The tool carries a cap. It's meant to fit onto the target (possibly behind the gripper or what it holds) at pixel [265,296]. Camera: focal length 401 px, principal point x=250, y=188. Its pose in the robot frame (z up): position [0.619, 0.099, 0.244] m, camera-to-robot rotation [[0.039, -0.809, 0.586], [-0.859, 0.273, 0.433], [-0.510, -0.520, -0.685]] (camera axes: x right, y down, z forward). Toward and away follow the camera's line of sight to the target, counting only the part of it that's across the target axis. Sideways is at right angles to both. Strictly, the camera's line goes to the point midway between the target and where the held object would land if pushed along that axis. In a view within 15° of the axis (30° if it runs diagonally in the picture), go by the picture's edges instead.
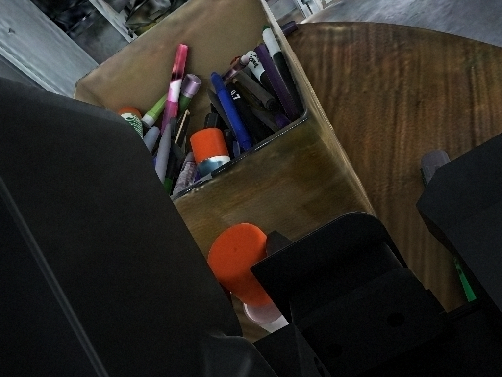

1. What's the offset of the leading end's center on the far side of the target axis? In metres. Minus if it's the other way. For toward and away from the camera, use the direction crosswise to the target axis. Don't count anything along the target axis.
0.005
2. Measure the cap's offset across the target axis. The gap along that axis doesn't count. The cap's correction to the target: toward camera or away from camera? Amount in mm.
Toward camera, 5 mm.
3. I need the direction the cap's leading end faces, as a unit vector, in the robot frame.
[-0.09, 0.01, -1.00]
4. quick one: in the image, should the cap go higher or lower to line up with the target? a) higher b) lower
b
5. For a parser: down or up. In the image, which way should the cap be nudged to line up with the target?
down
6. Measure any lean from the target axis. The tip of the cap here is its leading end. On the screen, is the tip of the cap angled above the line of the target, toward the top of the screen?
No
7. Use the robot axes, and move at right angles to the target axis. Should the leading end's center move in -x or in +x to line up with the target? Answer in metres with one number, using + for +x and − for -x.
-0.007
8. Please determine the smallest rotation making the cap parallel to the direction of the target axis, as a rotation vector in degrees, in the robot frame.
[-1, -5, 0]
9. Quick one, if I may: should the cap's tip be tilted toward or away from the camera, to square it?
Away
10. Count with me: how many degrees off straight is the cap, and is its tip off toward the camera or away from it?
2.6 degrees, toward the camera.
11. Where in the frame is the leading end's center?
x=262, y=277
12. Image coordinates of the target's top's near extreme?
x=285, y=310
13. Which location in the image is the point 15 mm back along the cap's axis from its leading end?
x=244, y=260
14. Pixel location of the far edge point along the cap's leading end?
x=243, y=264
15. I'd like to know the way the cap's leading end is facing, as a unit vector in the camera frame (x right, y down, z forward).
[0.49, 0.59, 0.64]
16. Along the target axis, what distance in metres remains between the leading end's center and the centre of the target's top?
0.003 m
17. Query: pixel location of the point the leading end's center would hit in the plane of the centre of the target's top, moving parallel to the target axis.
x=266, y=280
